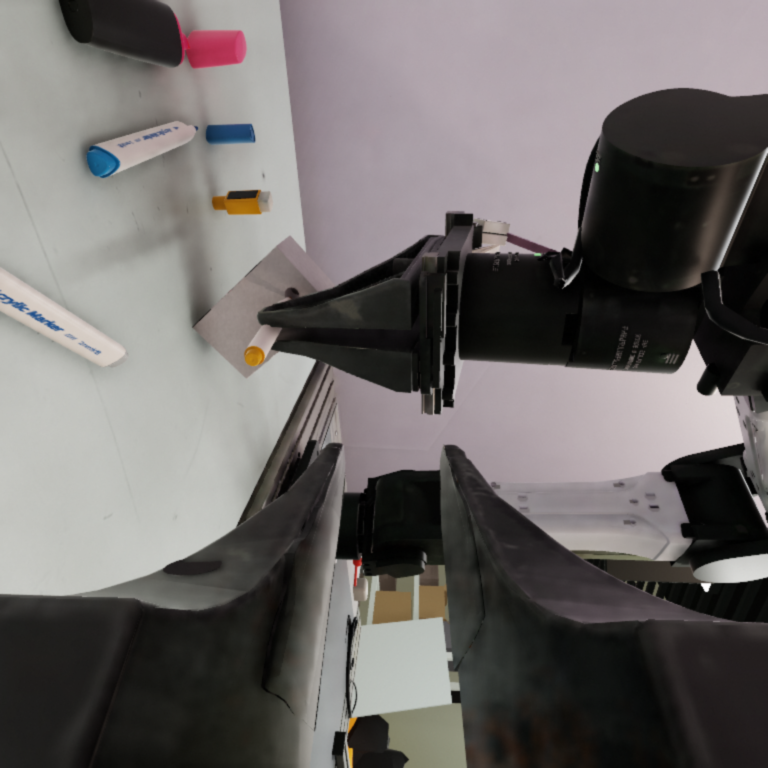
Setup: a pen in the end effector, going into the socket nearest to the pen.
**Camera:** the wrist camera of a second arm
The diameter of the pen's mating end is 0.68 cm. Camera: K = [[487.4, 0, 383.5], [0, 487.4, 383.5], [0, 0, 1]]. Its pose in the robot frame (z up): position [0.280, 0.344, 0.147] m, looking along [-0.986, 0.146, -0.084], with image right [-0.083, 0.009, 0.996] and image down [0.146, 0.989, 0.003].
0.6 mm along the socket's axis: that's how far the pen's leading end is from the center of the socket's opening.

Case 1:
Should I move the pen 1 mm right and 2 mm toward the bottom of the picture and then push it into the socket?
Not yet. That move goes the wrong way. Tilt the pen's tail end 3 degrees left, pivoting on its leading end. Shift the pen 1 mm right and 2 mm toward the top of the picture. Then slide it straight in.
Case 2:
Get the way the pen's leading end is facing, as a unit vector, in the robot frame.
[-0.94, -0.33, -0.06]
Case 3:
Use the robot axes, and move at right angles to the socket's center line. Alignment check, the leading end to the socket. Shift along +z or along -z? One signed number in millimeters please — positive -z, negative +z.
-1
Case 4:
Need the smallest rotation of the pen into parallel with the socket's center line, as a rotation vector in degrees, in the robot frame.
[-1, 3, 0]
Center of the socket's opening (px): x=291, y=294
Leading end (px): x=290, y=298
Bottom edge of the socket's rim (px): x=292, y=302
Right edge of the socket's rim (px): x=299, y=294
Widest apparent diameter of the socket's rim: 16 px
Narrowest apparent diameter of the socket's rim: 14 px
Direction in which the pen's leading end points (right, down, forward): [0.02, -0.46, 0.89]
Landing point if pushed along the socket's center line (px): x=290, y=297
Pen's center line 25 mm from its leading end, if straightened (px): x=279, y=311
